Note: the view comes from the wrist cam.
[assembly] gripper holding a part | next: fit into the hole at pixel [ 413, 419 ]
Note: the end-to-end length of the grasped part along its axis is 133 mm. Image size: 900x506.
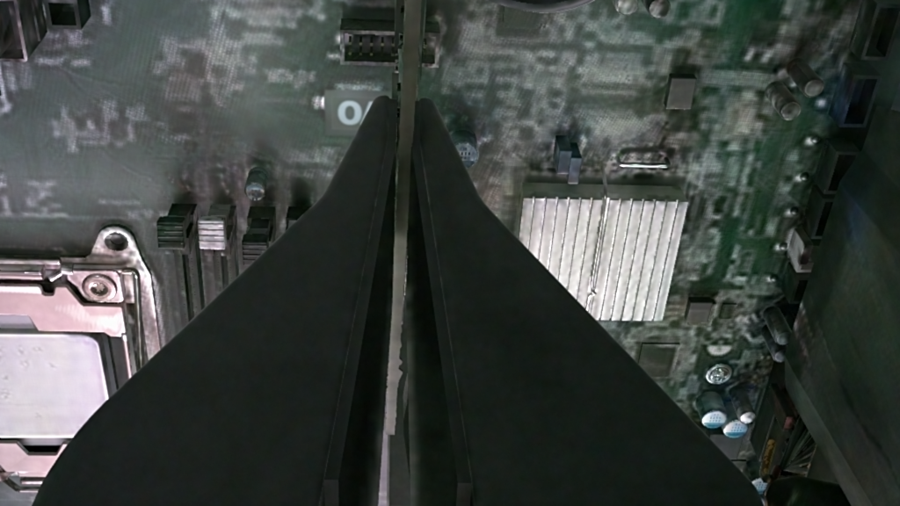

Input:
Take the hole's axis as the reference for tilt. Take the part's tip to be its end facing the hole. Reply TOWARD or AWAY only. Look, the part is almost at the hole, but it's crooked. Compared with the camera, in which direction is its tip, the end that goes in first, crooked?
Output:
AWAY
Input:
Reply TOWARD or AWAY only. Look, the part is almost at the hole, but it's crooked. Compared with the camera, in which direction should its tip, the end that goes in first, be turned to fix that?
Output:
TOWARD
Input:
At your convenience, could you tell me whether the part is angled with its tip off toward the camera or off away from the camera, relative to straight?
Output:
Away
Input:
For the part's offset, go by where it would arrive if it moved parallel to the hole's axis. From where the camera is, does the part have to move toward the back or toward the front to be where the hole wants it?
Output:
back
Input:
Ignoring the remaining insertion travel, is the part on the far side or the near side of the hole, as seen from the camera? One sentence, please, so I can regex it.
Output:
It is on the near side.
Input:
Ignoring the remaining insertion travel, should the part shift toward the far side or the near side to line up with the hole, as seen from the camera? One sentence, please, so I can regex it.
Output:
It should shift toward the far side.
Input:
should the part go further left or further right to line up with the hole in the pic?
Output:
further right
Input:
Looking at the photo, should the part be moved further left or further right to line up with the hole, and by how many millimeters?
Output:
Further right, 4.8 mm
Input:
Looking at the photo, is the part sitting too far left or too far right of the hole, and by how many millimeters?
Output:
Too far left, 4.8 mm
